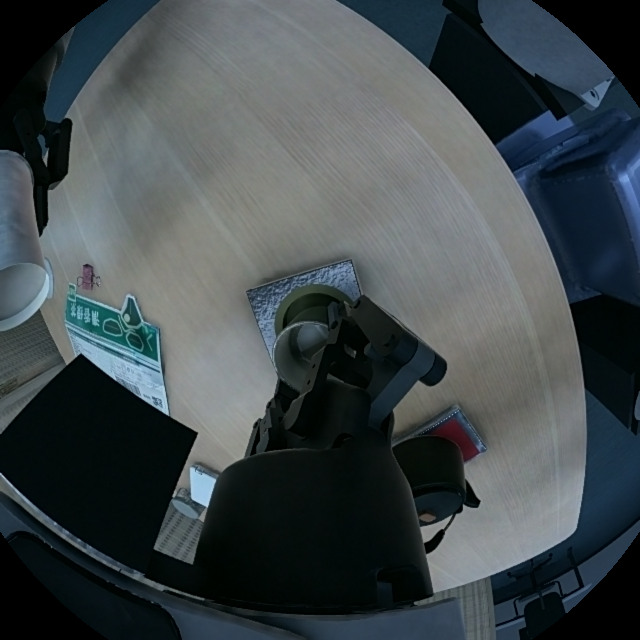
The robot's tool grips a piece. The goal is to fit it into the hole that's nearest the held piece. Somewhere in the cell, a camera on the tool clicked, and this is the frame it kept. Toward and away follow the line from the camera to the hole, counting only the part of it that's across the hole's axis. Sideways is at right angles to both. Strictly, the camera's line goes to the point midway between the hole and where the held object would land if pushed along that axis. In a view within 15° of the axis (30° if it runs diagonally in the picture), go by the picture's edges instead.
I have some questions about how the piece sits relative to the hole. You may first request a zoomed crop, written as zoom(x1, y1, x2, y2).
zoom(250, 240, 420, 410)
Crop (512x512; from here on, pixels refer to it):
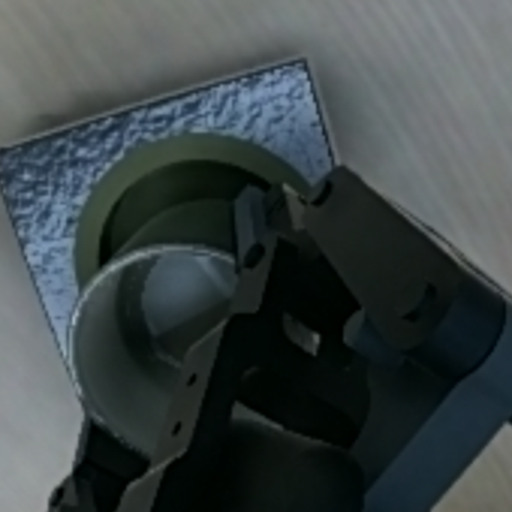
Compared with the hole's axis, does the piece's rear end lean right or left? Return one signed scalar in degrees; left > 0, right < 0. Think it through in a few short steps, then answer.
Leading end at x=218, y=300
20 mm back along its center line: x=203, y=331
If it were straight, that would be at x=204, y=330
The difference has a component of 0.7 px left
At about 4.18 px/mm, that's 0.7 / 4.18 = 0.2 mm
Its rear end leans asin(0.2 / 20) = 1° that way, so its leading end points right
Answer: 1
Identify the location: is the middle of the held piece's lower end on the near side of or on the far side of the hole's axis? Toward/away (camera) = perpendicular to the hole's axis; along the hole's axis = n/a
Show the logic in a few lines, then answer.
Leading end at x=218, y=300, hole at x=203, y=268
Gap along the axis ≈ 2.0 mm
Pushed straight in, it lands at x=219, y=297
Its miss has a component of 19.2 px to the far side
Scale that way ≈ 3.51 px/mm
Offset = 19.2 / 3.51 = 5.5 mm
Answer: Far side
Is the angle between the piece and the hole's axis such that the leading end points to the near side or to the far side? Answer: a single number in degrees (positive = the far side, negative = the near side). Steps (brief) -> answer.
Leading end at x=218, y=300
20 mm back along its center line: x=203, y=331
If it were straight, that would be at x=204, y=330
The difference has a component of 1.3 px to the far side
At about 3.76 px/mm, that's 1.3 / 3.76 = 0.3 mm
Its rear end leans asin(0.3 / 20) = 1° that way, so its leading end points to the near side
Answer: -1
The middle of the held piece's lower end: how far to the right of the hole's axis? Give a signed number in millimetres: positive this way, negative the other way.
7.0
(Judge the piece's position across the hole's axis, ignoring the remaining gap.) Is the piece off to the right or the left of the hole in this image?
The right
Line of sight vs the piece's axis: 24°
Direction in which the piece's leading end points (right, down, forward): [0.18, -0.30, 0.93]
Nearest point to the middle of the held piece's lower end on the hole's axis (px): x=202, y=271
